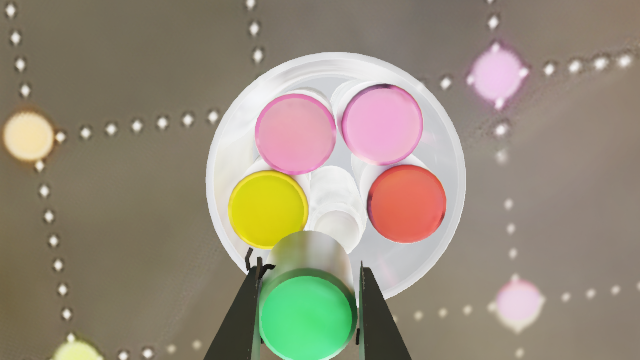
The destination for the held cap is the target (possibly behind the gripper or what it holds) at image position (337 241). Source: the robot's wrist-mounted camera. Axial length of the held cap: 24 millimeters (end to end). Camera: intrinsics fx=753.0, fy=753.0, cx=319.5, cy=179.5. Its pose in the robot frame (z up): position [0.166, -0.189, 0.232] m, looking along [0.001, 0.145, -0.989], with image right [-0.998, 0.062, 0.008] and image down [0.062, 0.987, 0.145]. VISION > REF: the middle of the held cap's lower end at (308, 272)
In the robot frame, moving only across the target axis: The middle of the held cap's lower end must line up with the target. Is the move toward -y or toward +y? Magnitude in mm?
-y, 1.1 mm
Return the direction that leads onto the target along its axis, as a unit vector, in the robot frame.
[0.00, 0.00, -1.00]
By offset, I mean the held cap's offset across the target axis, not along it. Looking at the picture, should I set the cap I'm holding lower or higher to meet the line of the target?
higher
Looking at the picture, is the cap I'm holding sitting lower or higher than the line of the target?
lower
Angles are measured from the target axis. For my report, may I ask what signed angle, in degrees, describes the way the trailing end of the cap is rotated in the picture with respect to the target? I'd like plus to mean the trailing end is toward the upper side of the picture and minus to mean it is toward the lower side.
-3.2°
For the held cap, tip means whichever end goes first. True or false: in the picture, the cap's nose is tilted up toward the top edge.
True
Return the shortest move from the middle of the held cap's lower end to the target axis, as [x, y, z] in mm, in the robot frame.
[-6.3, -1.1, 0.0]
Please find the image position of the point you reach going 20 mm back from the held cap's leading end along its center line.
(306, 311)
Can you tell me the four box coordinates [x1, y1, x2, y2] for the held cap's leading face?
[265, 230, 350, 312]
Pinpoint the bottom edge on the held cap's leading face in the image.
(308, 312)
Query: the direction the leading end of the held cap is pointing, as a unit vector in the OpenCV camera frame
[-0.01, -0.20, 0.98]
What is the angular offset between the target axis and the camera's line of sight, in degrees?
13.1°
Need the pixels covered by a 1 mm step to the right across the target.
4.7
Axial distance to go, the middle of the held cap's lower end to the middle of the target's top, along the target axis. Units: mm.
Can't tell exactly when looking along the axis: roughly 13 to 30 mm. A side view would help.
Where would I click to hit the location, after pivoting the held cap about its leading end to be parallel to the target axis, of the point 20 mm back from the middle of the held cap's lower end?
(307, 304)
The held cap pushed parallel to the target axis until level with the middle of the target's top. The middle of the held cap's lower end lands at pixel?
(308, 248)
